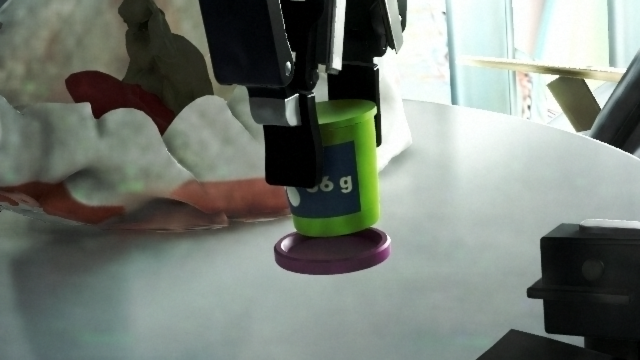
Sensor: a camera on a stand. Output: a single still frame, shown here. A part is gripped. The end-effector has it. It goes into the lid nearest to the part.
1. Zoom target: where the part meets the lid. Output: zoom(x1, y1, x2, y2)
zoom(190, 70, 410, 290)
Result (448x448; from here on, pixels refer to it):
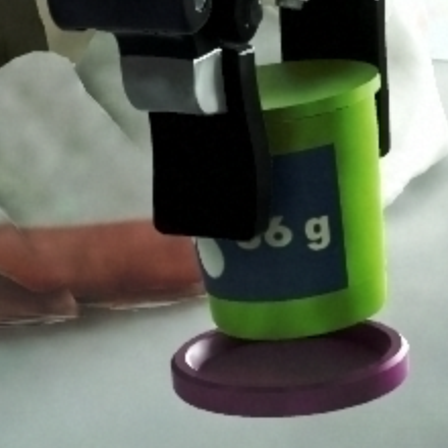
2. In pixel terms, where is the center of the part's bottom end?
(300, 312)
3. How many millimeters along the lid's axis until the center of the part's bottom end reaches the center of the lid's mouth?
7.7 mm
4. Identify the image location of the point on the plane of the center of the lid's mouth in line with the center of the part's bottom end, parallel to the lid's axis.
(303, 348)
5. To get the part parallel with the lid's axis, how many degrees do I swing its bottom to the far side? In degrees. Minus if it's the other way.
1
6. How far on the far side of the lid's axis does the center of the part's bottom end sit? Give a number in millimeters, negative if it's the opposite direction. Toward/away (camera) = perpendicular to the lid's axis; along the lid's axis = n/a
-0.5
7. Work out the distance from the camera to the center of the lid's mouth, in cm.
54.6 cm
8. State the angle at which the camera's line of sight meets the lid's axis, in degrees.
73°
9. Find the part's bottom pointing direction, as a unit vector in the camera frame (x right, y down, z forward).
[0.14, 0.96, 0.23]
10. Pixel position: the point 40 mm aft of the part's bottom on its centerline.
(272, 118)
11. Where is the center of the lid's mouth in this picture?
(289, 348)
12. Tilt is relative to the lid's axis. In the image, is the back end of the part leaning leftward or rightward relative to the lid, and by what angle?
Leftward, 4°
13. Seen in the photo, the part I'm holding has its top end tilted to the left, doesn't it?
Yes
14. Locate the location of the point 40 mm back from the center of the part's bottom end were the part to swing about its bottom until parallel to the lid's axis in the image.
(286, 117)
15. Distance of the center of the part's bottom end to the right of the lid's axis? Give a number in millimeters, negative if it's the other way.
2.8
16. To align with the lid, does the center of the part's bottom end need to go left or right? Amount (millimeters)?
Left, 2.8 mm
